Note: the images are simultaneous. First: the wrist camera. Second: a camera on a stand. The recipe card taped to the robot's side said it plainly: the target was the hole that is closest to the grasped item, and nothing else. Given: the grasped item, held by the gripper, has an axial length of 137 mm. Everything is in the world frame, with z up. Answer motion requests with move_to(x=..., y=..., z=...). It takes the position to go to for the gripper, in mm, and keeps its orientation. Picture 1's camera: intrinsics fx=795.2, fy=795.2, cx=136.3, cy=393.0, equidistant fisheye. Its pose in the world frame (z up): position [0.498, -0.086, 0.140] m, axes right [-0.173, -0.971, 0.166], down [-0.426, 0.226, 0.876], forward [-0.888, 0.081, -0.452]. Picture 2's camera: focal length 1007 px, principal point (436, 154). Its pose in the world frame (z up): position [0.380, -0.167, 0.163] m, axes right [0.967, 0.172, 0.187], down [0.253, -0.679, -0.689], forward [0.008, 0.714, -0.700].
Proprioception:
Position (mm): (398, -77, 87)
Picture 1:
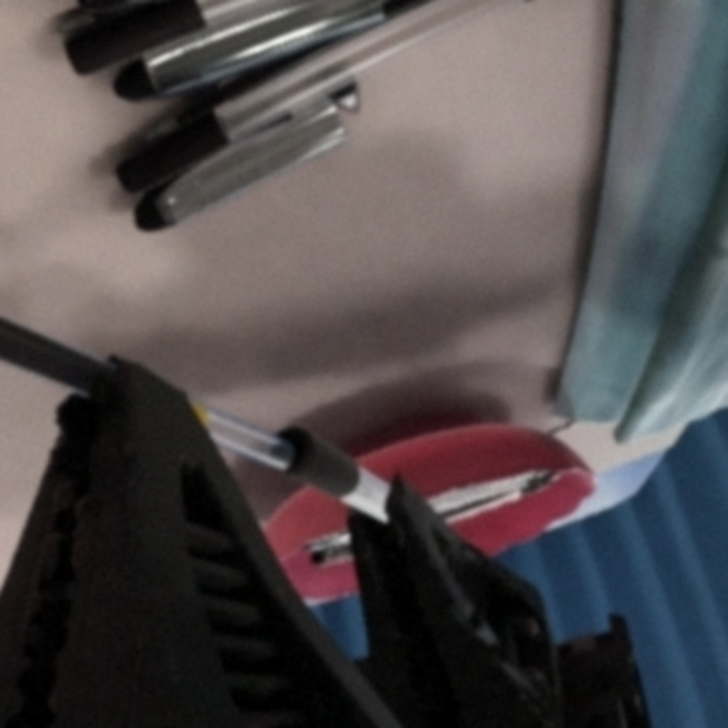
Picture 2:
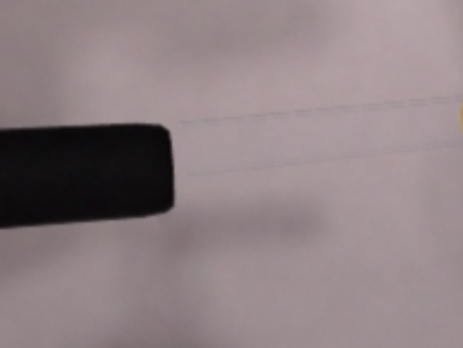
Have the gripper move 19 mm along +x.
move_to(x=417, y=-77, z=87)
